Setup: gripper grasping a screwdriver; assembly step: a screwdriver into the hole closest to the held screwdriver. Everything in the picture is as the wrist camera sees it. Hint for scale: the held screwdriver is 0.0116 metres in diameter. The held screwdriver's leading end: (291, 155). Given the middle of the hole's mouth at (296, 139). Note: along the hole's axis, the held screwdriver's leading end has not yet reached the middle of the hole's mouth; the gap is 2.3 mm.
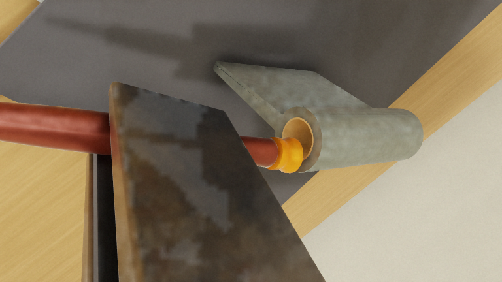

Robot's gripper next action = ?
Tilt the screwdriver's rear end 8° toward the bottom of the picture, pivoting on its leading end. Move the screwdriver 5.2 mm toward the top of the picture. Then push it straight in.
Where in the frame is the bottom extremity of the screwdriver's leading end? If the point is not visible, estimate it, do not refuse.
(291, 173)
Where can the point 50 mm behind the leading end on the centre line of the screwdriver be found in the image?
(148, 138)
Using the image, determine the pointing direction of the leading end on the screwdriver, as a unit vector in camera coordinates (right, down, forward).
[0.79, 0.11, 0.60]
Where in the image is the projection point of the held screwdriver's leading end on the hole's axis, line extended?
(292, 139)
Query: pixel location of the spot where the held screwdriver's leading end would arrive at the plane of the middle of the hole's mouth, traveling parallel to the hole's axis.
(296, 155)
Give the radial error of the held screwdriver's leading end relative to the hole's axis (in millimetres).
5.2 mm
